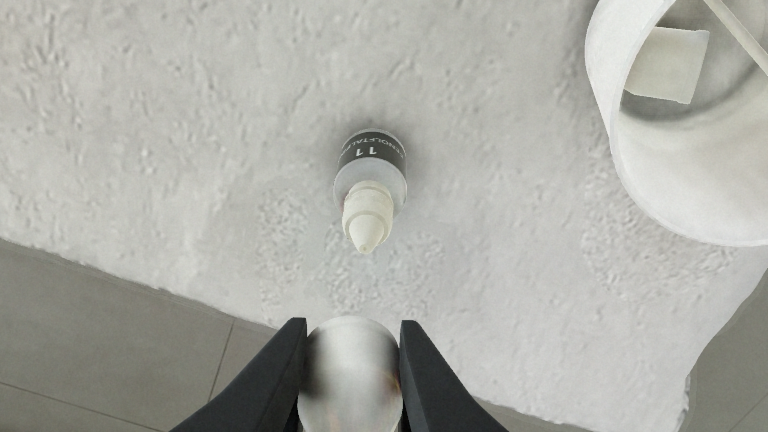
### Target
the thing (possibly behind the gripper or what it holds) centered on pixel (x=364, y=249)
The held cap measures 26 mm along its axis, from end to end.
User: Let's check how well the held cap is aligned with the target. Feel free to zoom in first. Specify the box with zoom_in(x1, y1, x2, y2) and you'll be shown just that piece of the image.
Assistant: zoom_in(220, 92, 560, 432)
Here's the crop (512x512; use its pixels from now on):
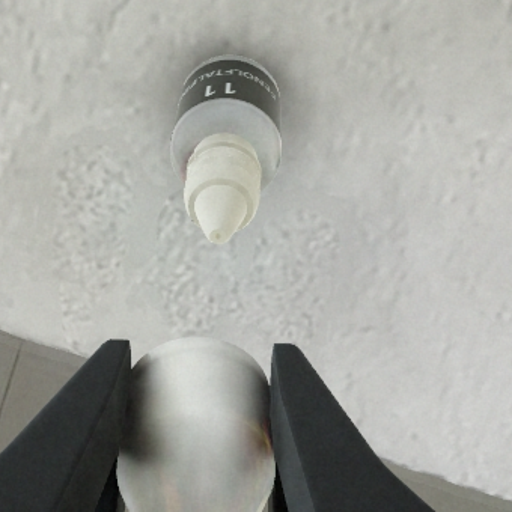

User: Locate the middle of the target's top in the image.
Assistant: [217, 236]

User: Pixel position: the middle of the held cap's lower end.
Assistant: [196, 397]

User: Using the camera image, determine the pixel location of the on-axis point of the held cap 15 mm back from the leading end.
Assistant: [196, 477]

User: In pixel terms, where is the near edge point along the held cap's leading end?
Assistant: [205, 335]

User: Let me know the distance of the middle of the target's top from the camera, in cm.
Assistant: 14.6 cm

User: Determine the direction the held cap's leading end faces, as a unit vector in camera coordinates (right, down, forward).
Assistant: [-0.05, -0.40, 0.91]

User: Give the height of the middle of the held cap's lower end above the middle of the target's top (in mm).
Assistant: 36 mm

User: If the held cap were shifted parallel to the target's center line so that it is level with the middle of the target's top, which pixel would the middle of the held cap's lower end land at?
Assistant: [218, 248]

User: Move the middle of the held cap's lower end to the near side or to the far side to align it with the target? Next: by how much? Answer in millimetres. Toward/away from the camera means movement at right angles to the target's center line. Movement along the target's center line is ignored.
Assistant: Near side, 2 mm

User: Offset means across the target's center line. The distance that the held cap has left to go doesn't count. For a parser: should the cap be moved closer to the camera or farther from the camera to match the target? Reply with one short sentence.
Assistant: It should be moved closer to the camera.

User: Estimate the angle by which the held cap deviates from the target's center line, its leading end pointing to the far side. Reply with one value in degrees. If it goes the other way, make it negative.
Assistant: +7

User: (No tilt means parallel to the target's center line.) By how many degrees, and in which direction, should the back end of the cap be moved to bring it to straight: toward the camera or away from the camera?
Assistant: 7°, away from the camera

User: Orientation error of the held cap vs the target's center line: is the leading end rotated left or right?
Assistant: Left

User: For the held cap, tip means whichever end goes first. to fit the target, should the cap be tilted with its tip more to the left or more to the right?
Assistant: right
